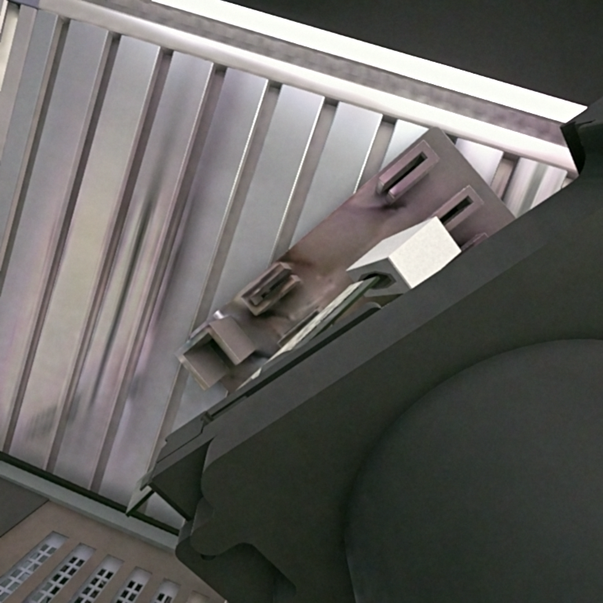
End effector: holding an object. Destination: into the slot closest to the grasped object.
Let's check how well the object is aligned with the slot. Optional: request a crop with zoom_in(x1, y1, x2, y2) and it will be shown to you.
zoom_in(250, 190, 420, 360)
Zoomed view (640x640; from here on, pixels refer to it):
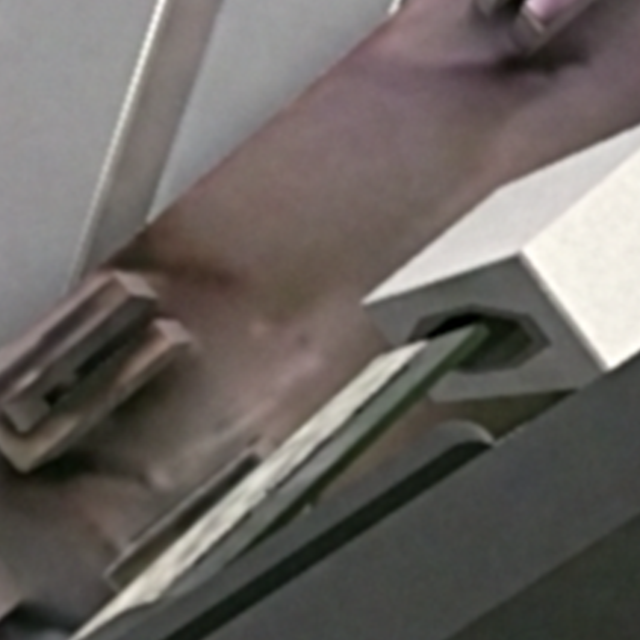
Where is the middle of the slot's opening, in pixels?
[468, 341]
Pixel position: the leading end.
[426, 347]
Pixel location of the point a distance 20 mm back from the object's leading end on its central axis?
[320, 446]
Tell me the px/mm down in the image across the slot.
7.1
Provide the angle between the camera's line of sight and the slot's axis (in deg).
69
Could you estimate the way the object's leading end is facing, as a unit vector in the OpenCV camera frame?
[0.71, -0.64, 0.29]
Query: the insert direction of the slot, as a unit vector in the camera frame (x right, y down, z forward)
[0.76, -0.62, 0.18]
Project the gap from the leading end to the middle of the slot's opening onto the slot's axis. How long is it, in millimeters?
10.3 mm
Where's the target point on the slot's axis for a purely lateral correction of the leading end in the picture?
[415, 386]
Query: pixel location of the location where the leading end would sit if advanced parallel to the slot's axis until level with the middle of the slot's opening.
[483, 299]
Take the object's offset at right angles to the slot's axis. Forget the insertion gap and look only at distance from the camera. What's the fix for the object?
Move it away from the camera.
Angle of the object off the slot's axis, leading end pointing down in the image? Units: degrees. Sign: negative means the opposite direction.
-3
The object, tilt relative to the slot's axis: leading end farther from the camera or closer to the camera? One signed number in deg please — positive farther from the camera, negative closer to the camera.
+6
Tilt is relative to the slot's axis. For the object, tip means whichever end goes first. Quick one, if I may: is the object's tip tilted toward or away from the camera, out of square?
Away
